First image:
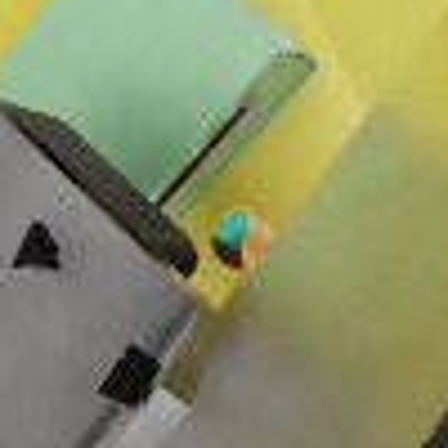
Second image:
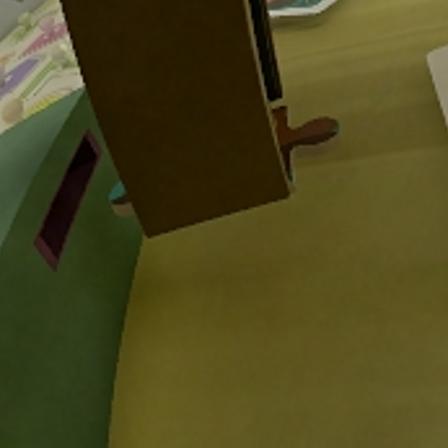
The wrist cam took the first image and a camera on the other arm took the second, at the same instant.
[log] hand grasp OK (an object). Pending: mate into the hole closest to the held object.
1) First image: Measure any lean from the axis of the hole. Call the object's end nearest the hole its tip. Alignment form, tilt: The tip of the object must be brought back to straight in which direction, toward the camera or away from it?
The tip must be brought back 7° away from the camera.
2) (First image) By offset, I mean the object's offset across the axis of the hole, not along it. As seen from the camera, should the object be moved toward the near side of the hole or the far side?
near
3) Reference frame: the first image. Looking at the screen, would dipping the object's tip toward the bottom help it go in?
No
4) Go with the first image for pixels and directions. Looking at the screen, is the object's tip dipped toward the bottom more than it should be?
Yes
